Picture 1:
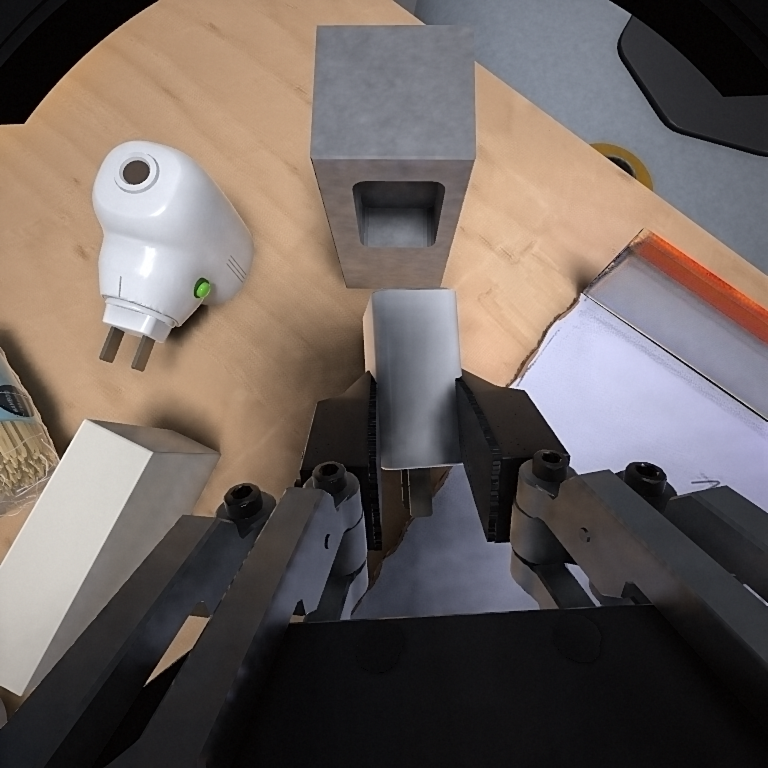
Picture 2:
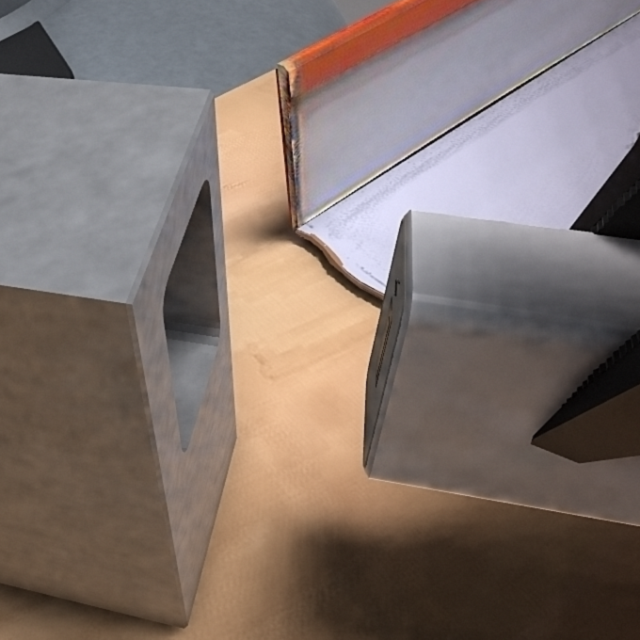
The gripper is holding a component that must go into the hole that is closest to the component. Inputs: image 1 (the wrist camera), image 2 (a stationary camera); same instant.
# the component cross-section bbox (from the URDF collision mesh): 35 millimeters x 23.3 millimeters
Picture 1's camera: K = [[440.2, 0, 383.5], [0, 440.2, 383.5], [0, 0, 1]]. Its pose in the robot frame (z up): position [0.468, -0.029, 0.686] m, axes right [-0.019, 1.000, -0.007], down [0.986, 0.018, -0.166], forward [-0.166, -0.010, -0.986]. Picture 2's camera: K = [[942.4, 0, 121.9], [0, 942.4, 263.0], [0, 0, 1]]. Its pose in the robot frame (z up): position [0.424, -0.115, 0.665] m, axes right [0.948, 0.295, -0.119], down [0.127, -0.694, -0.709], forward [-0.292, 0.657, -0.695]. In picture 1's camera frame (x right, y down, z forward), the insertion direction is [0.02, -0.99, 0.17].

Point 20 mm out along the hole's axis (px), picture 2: (333, 341)
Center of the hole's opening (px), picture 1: (398, 218)
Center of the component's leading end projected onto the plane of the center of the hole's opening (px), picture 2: (200, 318)
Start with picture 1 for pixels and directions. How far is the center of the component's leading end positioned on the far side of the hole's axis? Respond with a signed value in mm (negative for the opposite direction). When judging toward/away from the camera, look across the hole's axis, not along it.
2.1
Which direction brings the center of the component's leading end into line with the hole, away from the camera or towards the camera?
Towards
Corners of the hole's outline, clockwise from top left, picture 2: (208, 168), (221, 336), (183, 463), (160, 298)
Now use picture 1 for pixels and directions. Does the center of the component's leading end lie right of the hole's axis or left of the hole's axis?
Right
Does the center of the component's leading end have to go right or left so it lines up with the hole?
Left
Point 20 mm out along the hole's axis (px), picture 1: (397, 280)
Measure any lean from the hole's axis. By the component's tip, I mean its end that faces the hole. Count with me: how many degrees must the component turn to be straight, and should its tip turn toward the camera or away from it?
5.4 degrees, away from the camera.
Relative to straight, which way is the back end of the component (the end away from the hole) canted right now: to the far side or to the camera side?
Far side
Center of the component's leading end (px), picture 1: (404, 303)
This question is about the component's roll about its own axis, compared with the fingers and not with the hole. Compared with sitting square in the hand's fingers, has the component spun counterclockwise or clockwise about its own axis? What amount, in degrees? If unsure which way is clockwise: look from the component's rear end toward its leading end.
Clockwise, 8.0 deg
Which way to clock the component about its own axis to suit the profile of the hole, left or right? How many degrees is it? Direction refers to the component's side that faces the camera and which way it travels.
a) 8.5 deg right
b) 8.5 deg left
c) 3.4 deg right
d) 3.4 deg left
b
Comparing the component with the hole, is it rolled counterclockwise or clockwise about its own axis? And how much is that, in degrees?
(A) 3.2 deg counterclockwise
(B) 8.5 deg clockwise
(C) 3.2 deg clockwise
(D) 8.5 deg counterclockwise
B
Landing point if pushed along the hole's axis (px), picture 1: (405, 222)
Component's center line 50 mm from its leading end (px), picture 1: (414, 470)
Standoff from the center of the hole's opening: 26.6 mm
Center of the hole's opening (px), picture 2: (195, 320)
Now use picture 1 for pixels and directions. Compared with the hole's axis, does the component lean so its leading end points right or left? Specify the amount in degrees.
Left, 4.1 deg
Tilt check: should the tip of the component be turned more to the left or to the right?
right
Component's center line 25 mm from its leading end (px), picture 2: (567, 373)
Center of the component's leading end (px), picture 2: (381, 345)
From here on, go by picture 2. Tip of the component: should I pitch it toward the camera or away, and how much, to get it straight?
Away, 6.7°
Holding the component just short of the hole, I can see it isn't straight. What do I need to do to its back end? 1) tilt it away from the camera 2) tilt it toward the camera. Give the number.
2
